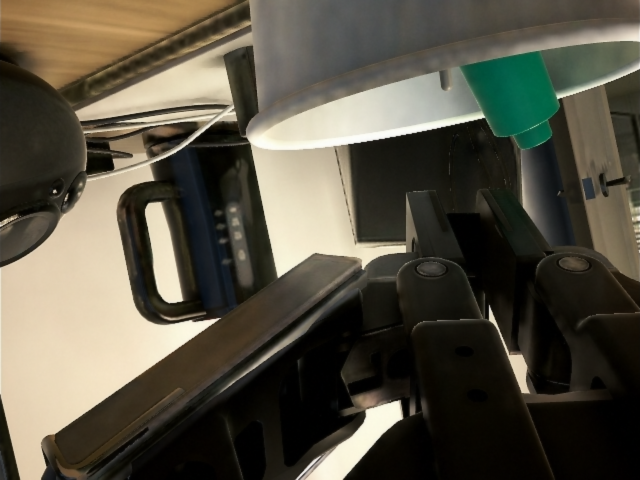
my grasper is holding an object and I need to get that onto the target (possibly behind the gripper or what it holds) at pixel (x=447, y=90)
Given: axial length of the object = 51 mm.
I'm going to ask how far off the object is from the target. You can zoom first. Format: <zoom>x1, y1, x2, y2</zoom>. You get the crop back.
<zoom>360, 40, 570, 250</zoom>
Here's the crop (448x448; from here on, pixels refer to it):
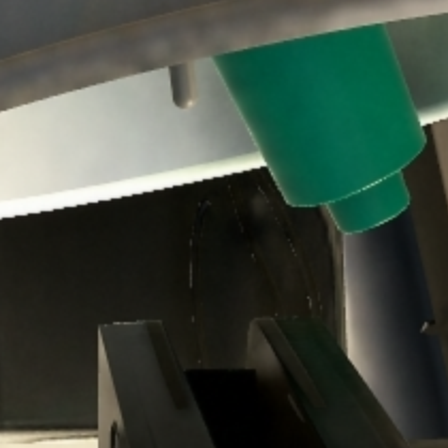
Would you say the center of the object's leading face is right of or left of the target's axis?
left
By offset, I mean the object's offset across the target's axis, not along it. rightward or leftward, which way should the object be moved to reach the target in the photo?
rightward
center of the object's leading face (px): (204, 369)
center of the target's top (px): (187, 107)
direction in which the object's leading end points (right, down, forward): [-0.04, -1.00, -0.05]
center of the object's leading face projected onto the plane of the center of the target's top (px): (152, 123)
